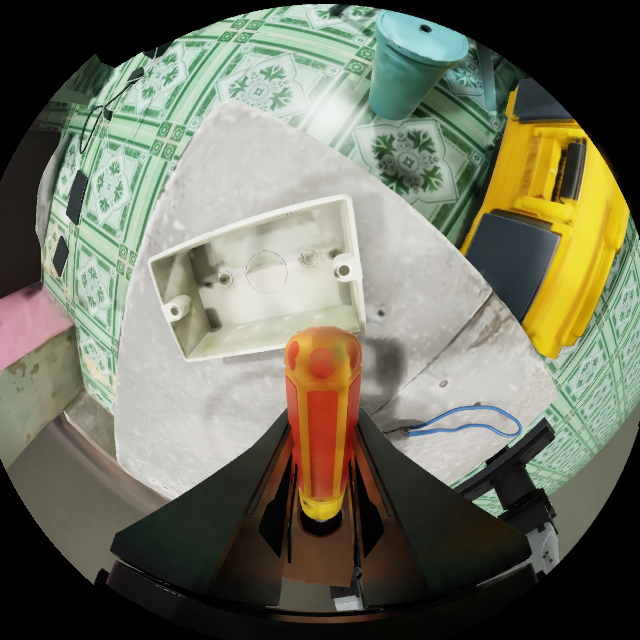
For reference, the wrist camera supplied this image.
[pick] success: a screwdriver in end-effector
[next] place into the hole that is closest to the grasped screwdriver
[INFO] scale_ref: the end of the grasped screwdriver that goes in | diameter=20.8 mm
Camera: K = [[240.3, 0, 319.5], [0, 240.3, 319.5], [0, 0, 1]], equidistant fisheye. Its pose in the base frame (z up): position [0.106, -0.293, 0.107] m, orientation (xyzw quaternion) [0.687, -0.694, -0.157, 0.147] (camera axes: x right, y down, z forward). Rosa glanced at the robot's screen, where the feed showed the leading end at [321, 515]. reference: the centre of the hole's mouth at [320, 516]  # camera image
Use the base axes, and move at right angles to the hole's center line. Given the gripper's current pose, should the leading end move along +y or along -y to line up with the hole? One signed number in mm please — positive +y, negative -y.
0.4

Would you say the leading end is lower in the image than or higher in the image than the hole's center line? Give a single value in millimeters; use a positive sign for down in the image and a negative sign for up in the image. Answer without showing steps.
-0.6

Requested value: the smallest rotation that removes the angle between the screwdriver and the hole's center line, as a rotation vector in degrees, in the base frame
[0, -25, 0]

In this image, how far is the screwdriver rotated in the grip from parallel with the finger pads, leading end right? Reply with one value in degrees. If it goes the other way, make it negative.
-1

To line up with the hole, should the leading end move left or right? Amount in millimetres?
0.4 mm left

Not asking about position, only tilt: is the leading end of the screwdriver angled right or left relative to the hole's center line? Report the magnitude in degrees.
1° left

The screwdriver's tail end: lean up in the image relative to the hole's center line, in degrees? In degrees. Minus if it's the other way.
25

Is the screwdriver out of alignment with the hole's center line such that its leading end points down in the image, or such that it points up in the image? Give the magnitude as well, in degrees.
25° down

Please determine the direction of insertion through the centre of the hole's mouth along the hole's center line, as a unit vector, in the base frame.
[-0.96, 0.00, -0.29]

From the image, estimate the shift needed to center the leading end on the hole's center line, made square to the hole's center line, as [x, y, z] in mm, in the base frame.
[-0.2, 0.4, 0.6]
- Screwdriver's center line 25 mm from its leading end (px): [321, 493]
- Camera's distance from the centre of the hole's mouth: 14.9 cm
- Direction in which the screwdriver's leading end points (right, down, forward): [0.00, 0.96, 0.29]

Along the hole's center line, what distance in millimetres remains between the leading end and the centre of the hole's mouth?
Hard to tell when looking along the axis: about 0 to 12 mm. A side view would settle it.
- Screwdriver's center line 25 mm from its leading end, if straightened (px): [320, 513]
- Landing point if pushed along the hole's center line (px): [321, 515]
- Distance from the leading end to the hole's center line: 0.8 mm
